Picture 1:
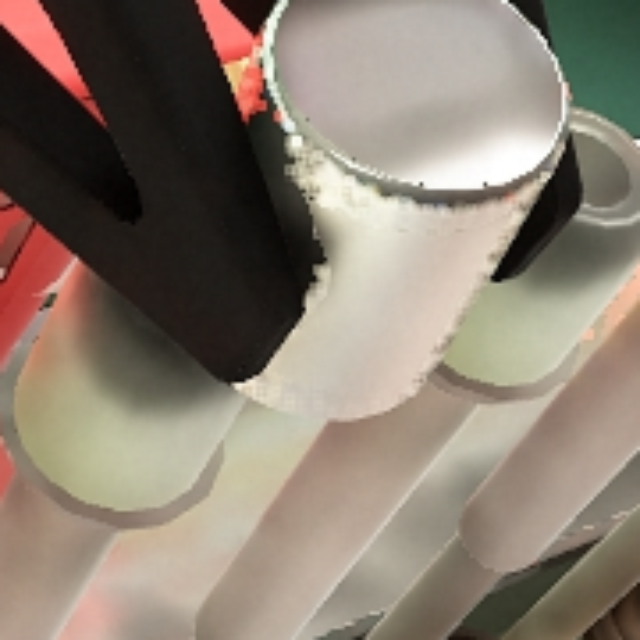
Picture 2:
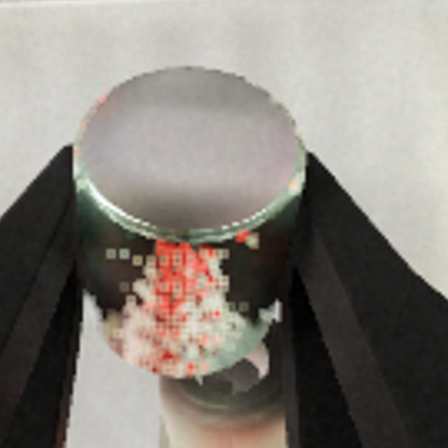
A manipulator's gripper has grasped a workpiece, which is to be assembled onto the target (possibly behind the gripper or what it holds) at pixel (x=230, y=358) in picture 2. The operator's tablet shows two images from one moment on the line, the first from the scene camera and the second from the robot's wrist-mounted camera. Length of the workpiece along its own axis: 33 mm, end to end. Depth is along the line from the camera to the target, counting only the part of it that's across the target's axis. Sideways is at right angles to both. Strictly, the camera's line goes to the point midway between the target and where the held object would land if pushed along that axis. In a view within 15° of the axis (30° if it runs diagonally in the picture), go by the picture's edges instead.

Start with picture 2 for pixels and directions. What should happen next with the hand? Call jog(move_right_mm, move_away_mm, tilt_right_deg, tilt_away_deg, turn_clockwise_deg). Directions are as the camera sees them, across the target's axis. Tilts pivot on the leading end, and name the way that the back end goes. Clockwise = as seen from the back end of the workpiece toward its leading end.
jog(5.3, -9.0, -6, 1, 0)
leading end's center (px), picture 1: [309, 298]
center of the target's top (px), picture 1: [194, 270]
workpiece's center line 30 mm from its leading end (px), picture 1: [411, 87]
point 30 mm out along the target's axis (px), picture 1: [308, 51]
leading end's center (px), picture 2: [181, 293]
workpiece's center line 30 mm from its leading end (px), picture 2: [189, 155]
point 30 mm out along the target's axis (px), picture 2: [220, 236]
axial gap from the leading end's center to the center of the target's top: 4.0 mm
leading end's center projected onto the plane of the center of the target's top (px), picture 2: [184, 307]
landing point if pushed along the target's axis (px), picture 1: [294, 323]
